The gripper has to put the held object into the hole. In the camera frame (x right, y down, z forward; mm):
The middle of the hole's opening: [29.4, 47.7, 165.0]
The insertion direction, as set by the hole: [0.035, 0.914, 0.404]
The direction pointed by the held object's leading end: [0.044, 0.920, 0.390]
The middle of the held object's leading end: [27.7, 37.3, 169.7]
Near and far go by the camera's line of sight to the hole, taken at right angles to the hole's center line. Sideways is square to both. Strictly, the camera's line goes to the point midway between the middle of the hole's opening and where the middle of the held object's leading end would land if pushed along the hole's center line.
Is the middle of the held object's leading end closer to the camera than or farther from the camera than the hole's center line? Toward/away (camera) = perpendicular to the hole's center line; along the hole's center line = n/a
farther
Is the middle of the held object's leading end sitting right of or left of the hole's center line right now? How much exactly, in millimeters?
left, 2.9 mm
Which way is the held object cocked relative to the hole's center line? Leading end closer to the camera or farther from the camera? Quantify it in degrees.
closer, 1°
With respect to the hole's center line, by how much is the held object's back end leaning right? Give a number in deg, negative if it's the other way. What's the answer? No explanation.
-1
